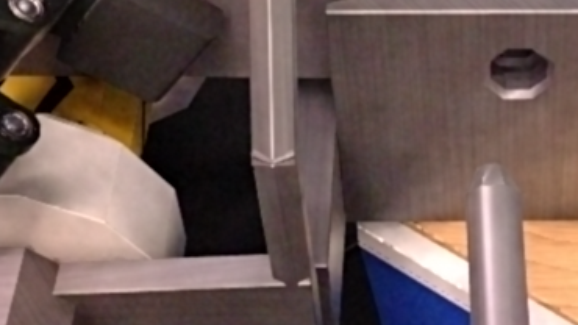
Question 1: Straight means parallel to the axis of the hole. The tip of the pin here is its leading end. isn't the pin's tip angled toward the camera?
yes
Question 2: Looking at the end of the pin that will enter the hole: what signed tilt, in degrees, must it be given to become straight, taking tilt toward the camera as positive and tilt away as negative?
-10.0°
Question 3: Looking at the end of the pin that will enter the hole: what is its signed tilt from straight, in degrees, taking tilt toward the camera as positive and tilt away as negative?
10.0°
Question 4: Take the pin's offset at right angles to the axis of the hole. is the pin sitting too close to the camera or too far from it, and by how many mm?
too close to the camera, 3 mm
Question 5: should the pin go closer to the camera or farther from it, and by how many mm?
farther from the camera, 3 mm
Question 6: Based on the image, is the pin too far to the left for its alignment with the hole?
Yes
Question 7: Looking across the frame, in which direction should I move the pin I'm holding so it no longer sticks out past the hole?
To the right.
